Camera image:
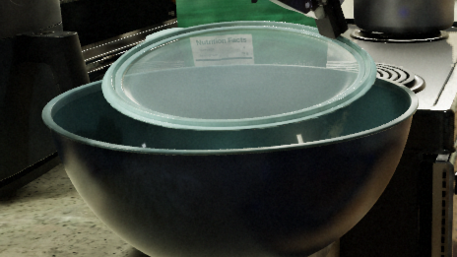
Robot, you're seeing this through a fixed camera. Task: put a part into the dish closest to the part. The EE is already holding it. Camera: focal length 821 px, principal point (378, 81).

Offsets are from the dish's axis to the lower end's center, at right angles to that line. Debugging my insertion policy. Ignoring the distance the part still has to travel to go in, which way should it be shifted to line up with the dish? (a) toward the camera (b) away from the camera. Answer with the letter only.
a

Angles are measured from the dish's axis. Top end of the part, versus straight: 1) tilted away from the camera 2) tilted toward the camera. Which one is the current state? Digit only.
2

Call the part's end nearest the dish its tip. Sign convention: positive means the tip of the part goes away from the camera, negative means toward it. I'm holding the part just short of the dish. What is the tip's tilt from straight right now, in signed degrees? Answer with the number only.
12

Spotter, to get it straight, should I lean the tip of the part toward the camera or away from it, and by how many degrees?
Toward the camera, 12°

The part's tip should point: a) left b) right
a

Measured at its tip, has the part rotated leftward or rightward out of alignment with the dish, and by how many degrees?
Rightward, 2°

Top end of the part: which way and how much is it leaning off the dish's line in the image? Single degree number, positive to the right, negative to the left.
-2°

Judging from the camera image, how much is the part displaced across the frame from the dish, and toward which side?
4 mm toward the right

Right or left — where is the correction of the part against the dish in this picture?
Left

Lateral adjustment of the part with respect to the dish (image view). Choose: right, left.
Left
